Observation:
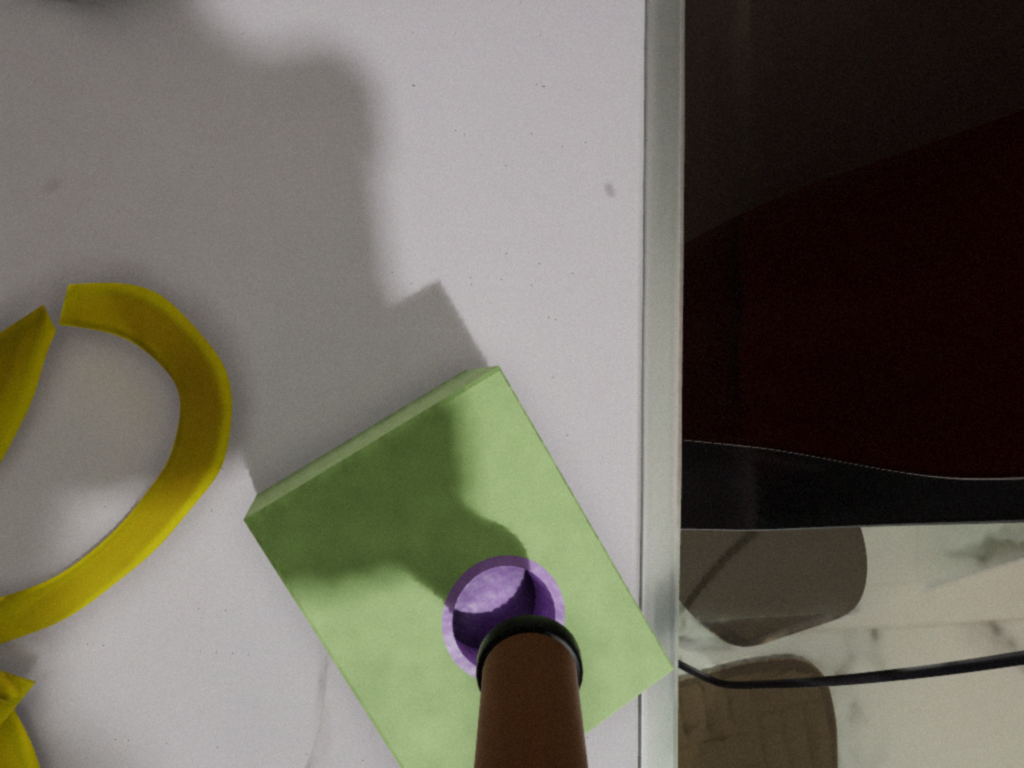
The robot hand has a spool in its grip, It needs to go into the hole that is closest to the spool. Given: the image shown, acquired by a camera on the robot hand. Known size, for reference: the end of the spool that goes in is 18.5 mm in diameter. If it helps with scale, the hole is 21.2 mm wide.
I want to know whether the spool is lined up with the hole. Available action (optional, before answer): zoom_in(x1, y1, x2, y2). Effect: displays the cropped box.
zoom_in(350, 458, 660, 768)
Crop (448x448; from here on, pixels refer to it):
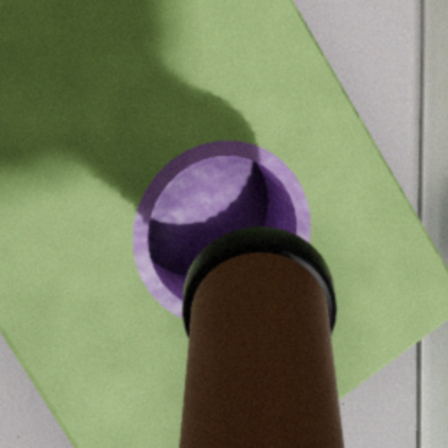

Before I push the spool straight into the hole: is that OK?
No. Swing the spool's rear end 13.3° to the right and 13.6° toward the top of the picture, pivoting on its leading end. Move the spool 2.2 mm toward the top of the picture. Then guide it straight in.
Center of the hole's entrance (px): [223, 232]
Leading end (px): [258, 292]
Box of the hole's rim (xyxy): [148, 155, 296, 310]
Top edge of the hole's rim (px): [223, 155]
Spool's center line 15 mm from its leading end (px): [262, 368]
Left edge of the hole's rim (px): [147, 238]
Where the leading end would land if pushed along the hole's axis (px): [223, 248]
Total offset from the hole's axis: 2.2 mm
